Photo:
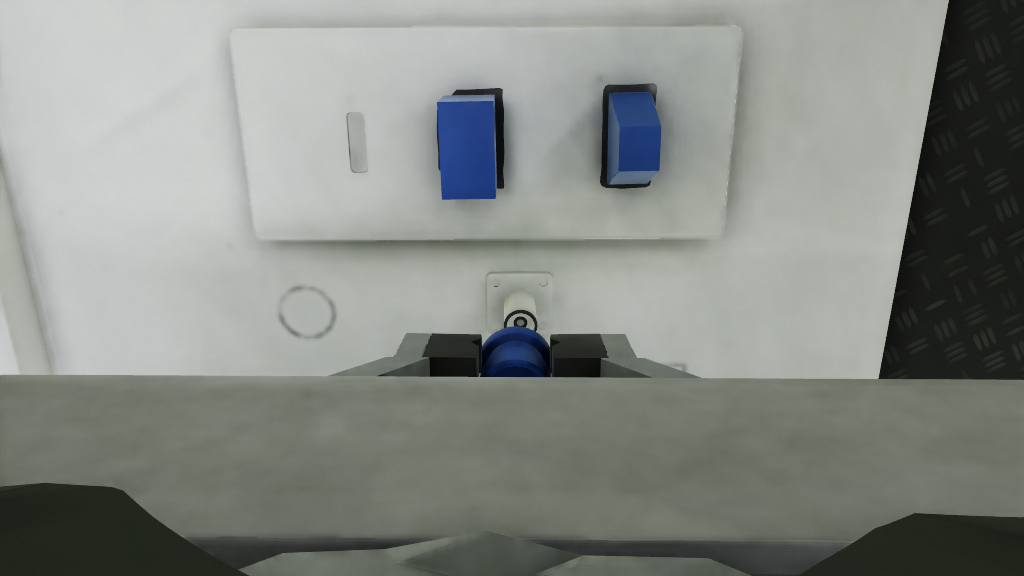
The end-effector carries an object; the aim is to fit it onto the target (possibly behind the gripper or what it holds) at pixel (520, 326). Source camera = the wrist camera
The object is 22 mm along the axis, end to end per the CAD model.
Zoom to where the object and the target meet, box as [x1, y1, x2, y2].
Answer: [400, 180, 620, 400]
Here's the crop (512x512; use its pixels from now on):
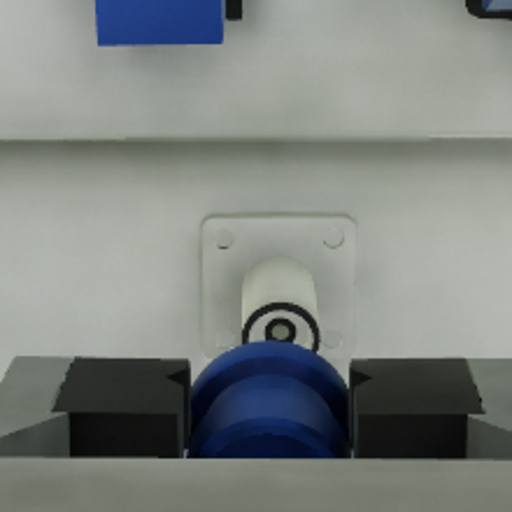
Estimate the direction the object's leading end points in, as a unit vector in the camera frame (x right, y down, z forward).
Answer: [0.01, -0.33, 0.94]
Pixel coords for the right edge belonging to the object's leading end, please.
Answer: (354, 414)
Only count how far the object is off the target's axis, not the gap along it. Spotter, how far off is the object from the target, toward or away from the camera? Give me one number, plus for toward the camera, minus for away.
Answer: +6.6 mm
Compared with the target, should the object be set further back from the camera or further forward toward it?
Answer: Further back
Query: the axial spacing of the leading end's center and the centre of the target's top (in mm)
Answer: 32.6
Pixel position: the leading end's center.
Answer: (269, 416)
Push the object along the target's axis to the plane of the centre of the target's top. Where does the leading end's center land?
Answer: (266, 283)
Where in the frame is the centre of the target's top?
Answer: (280, 340)
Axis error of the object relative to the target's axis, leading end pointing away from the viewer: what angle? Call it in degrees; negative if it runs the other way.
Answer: 0
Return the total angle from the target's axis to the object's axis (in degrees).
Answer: 1
